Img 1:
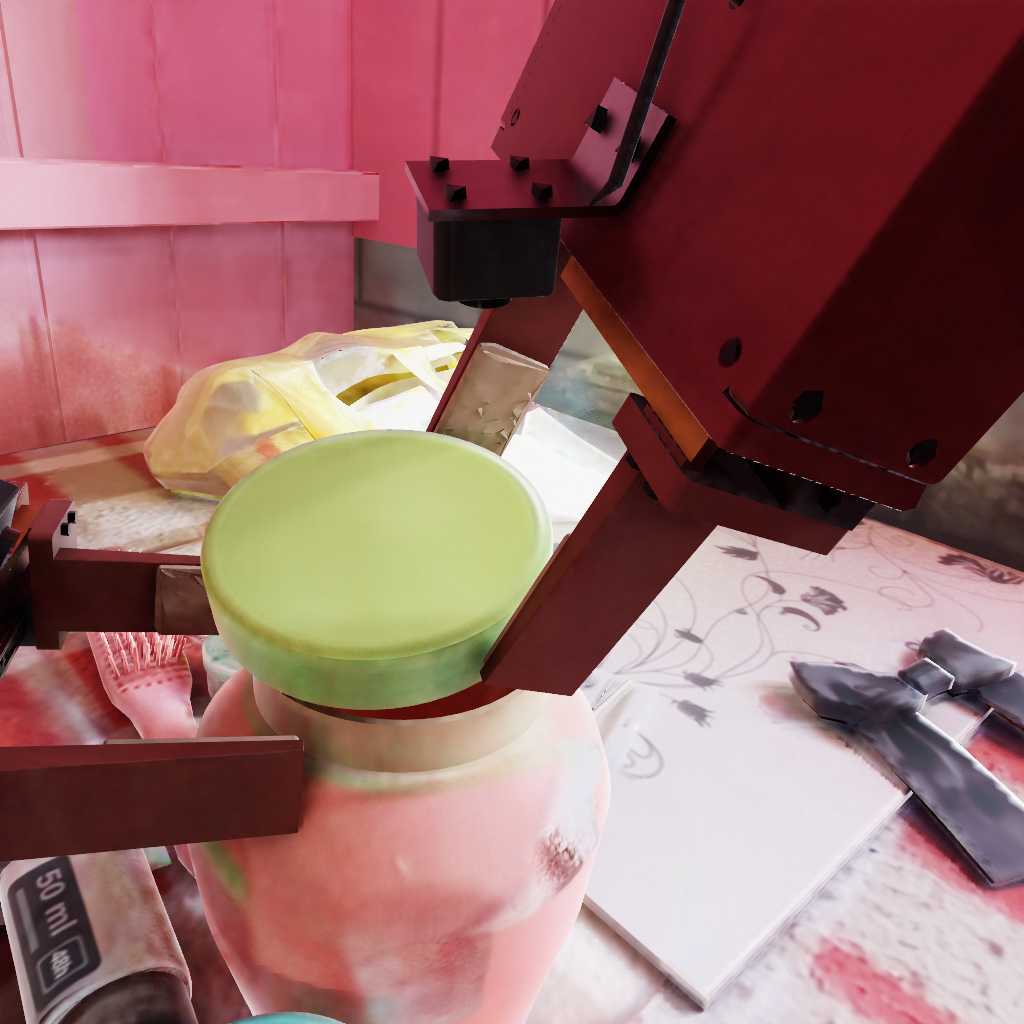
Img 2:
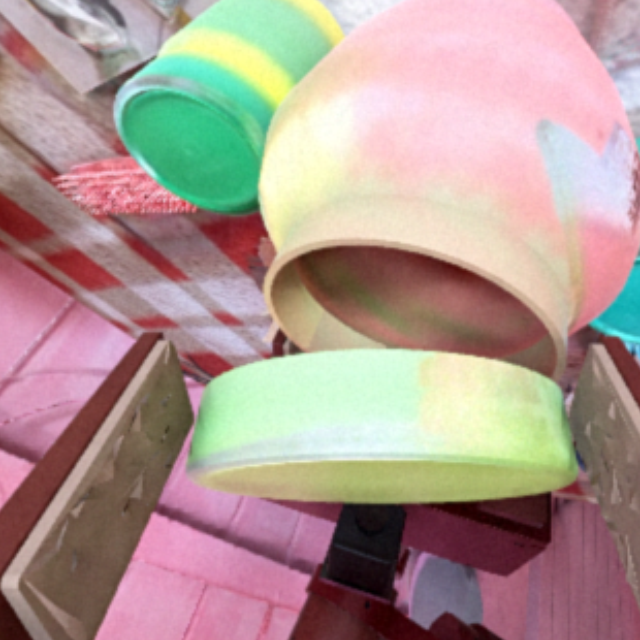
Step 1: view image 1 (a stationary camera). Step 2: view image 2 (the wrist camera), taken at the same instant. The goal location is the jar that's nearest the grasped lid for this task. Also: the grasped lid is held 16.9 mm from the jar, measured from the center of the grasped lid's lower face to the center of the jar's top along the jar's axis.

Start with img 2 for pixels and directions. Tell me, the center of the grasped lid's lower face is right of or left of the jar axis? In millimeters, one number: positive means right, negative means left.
-0.4
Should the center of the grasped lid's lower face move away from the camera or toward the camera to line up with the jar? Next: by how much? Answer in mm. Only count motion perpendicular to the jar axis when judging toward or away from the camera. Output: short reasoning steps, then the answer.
Img 2: leading end at (383, 411), jar at (404, 340)
Img 1: leading end at (384, 572), jar at (406, 629)
Let g be the gap along the axis, d the offset away from img 2's camera, and s the offset to the right in img 2
s ≈ -0.4 mm
In img 2 it looks 17.6 mm out along the axis: 0.89 g + 0.46 d = 17.6
In img 1 it looks -5.7 mm across the axis (right is positive): -1.0 d + 0.07 s = -5.7
Solving: g = 16.8 mm, d = 5.7 mm
So: Toward, 5.7 mm
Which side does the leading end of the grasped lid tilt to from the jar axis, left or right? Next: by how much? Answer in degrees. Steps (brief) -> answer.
Leading end at (383, 411)
10 mm back along its center line: (383, 456)
If it were straight, that would be at (371, 454)
The difference has a component of 11.7 px right
At about 4.35 px/mm, that's 11.7 / 4.35 = 2.7 mm
Its tail end leans asin(2.7 / 10) = 16° that way, so its leading end points left
So: Left, 16°
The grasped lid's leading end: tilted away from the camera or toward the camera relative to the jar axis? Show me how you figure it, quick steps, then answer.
Leading end at (383, 411)
10 mm back along its center line: (383, 456)
If it were straight, that would be at (371, 454)
The difference has a component of 0.9 px away from the camera
At about 1.17 px/mm, that's 0.9 / 1.17 = 0.8 mm
Its tail end leans asin(0.8 / 10) = 5° that way, so its leading end points toward the camera
So: Toward
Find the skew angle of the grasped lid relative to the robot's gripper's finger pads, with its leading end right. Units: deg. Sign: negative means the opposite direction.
0
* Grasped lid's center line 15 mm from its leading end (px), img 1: (381, 528)
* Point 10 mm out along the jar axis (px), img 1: (406, 596)
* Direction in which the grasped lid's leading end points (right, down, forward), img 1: [-0.04, 0.76, 0.65]
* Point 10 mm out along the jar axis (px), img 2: (394, 376)
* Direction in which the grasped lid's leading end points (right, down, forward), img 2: [0.00, -0.81, 0.58]
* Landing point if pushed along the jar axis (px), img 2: (400, 349)
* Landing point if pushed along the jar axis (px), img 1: (384, 629)
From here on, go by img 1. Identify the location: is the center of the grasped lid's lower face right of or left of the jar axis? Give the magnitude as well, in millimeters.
Left, 5.7 mm
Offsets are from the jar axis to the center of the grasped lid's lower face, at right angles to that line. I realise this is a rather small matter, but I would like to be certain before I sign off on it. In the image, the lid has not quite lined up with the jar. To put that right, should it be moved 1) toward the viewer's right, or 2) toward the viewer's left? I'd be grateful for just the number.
1
